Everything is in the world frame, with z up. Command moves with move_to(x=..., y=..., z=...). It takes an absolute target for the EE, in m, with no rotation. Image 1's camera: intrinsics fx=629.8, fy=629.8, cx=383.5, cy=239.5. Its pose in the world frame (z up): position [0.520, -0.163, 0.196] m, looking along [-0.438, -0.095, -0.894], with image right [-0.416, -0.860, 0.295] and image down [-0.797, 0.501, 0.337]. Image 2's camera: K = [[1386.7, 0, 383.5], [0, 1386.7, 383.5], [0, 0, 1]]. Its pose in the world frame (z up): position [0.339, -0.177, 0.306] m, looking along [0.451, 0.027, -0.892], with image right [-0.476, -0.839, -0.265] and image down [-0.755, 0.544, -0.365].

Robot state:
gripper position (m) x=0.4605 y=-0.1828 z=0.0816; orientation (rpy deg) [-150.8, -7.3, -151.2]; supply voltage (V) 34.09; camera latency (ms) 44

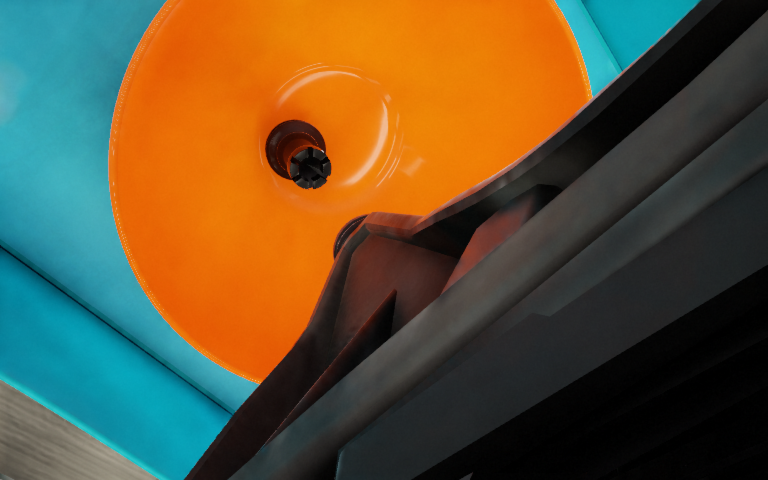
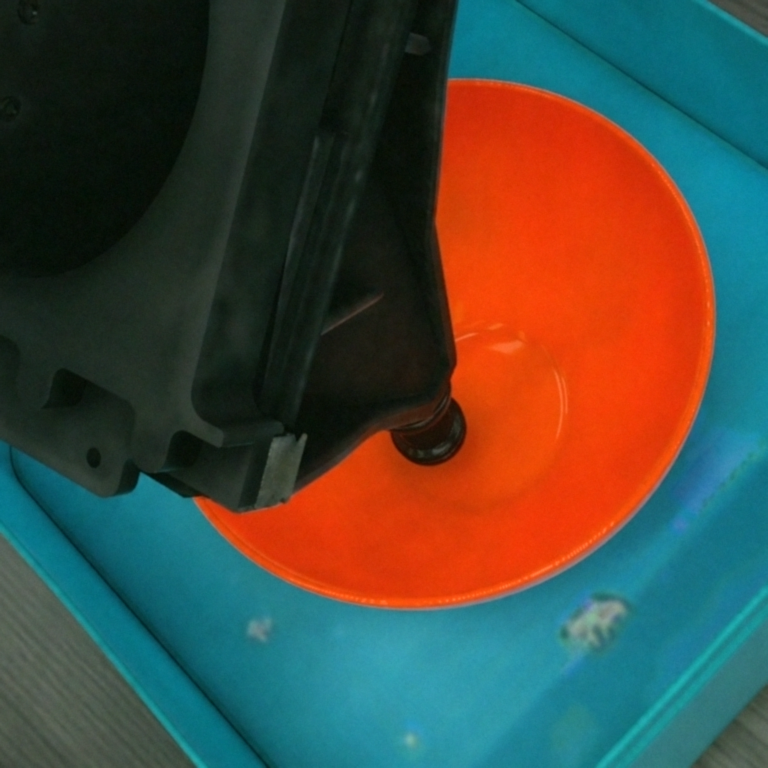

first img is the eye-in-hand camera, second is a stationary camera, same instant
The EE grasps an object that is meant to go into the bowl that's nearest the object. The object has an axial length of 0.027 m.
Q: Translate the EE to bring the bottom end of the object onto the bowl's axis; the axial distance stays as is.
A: move_to(x=0.4730, y=-0.1923, z=0.0816)

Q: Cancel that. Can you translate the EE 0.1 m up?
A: move_to(x=0.4605, y=-0.1828, z=0.1816)

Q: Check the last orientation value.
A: [-150.8, -7.3, -151.2]
